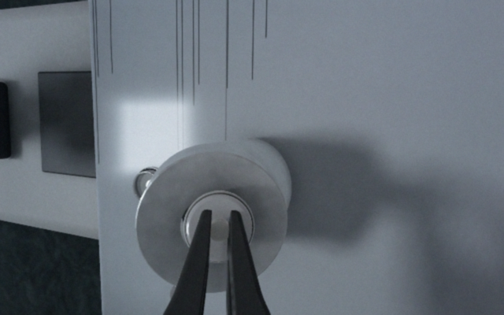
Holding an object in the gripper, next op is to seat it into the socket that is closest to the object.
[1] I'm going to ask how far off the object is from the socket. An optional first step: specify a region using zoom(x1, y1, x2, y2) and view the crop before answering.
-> zoom(140, 140, 290, 290)
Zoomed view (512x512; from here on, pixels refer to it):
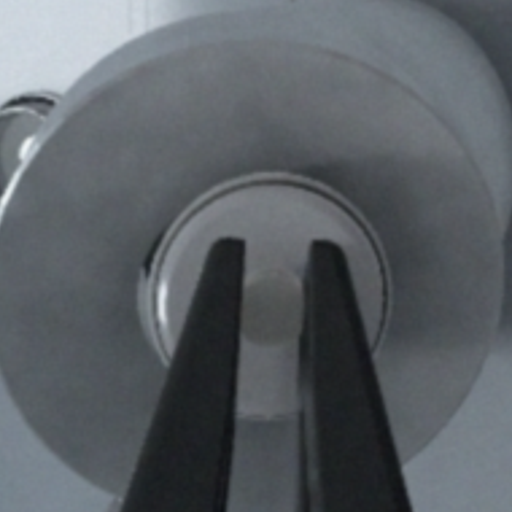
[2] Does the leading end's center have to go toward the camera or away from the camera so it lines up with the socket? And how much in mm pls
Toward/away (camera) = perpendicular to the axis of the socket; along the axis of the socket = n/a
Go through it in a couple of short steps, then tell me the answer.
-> Leading end at (270, 290), socket at (253, 294)
Gap along the axis ≈ 7.7 mm
Pushed straight in, it lands at (267, 266)
Its miss has a component of 26.2 px toward the camera
Scale that way ≈ 6.99 px/mm
Offset = 26.2 / 6.99 = 3.7 mm
Answer: away, 3.7 mm
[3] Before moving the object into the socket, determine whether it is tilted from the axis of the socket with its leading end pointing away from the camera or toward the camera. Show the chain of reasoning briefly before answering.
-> Leading end at (270, 290)
20 mm back along its center line: (272, 317)
If it were straight, that would be at (281, 368)
The difference has a component of 47.9 px toward the camera
At about 8.49 px/mm, that's 47.9 / 8.49 = 5.6 mm
Its back end leans asin(5.6 / 20) = 16° that way, so its leading end points away from the camera
Answer: away
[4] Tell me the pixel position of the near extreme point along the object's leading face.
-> (256, 173)
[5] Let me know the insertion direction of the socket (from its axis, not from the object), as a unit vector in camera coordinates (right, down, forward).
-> [-0.16, -0.21, 0.96]
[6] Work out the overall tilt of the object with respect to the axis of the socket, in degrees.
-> 16°
